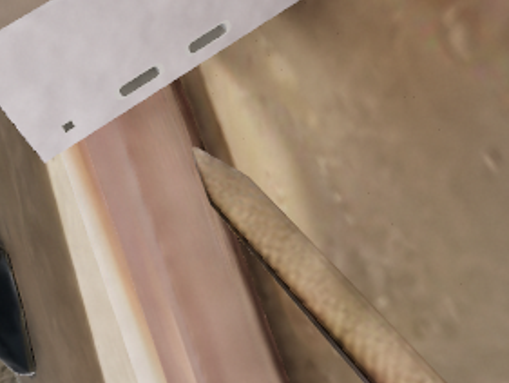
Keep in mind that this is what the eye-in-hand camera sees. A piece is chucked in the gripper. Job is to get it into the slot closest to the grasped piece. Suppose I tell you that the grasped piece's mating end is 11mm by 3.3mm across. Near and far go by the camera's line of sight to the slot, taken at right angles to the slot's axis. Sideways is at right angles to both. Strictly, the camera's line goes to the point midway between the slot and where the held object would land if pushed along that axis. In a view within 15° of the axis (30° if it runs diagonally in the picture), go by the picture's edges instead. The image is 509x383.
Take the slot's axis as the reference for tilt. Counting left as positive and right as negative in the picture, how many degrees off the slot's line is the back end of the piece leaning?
-3°

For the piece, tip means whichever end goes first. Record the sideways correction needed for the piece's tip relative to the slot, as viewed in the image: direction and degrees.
Right, 3°

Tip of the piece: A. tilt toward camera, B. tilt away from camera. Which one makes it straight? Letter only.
B

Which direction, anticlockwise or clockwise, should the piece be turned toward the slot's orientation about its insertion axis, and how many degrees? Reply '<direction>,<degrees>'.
anticlockwise,14

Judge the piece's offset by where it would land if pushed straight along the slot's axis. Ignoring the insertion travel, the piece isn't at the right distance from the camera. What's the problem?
It's too close to the camera.

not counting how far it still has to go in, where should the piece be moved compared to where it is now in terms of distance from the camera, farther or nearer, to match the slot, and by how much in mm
farther, 4 mm

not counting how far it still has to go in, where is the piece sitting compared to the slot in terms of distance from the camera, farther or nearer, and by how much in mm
nearer, 4 mm
